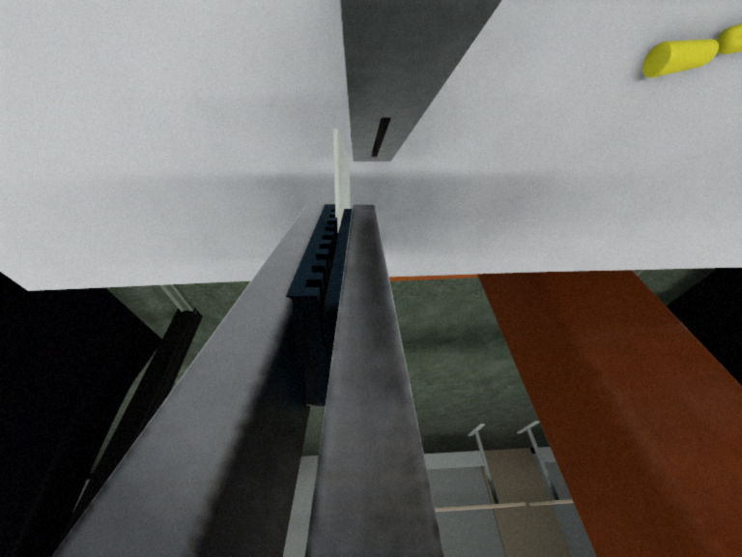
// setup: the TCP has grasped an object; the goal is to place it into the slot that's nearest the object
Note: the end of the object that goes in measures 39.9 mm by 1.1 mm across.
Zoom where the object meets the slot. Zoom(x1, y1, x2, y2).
zoom(280, 60, 450, 230)
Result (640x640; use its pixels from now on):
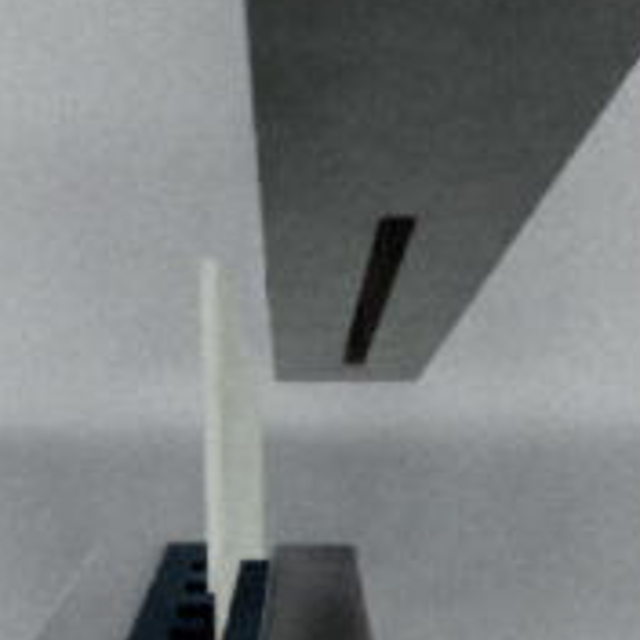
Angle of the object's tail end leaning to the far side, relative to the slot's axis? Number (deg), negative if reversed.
1
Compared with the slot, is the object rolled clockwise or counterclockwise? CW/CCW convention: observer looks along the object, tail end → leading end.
counterclockwise
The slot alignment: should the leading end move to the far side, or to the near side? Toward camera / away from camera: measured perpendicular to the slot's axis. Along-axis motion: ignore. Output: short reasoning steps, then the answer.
Leading end at x=238, y=332, slot at x=369, y=310
Gap along the axis ≈ 0.9 mm
Pushed straight in, it lands at x=237, y=318
Its miss has a component of 7.3 px to the far side
Scale that way ≈ 3.28 px/mm
Offset = 7.3 / 3.28 = 2.2 mm
Answer: near side
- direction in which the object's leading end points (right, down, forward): [0.01, -0.96, -0.26]
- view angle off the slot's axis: 77°
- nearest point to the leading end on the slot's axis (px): x=369, y=324
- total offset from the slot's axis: 9.9 mm
